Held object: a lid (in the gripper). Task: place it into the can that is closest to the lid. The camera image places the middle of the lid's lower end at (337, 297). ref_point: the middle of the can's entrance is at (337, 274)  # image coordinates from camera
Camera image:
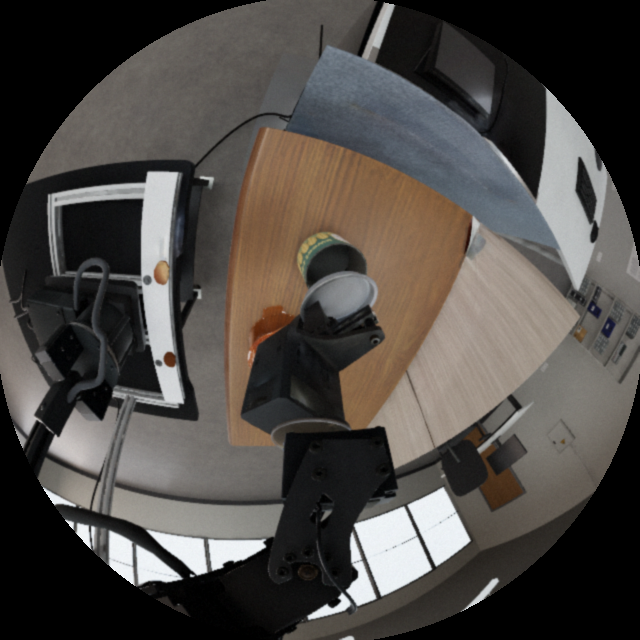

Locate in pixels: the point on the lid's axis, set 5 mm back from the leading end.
(339, 302)
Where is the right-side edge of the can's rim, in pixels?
(365, 272)
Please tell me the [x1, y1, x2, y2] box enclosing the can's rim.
[306, 244, 366, 301]
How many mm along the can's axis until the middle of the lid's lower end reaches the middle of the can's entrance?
41 mm
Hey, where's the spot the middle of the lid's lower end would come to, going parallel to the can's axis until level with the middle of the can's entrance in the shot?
(324, 278)
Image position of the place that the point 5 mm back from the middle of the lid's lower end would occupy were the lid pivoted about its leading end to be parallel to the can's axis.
(339, 300)
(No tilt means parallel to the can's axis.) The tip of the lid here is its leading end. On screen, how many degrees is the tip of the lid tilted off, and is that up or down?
20°, up
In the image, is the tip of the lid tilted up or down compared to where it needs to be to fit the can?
up
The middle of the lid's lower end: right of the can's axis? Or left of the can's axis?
left
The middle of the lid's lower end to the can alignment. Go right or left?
right
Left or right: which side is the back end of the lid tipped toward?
Right
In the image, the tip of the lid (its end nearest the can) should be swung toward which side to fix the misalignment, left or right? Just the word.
right
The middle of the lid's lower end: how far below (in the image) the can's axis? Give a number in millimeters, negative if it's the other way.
4
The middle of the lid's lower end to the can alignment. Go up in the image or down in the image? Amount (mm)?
up, 4 mm
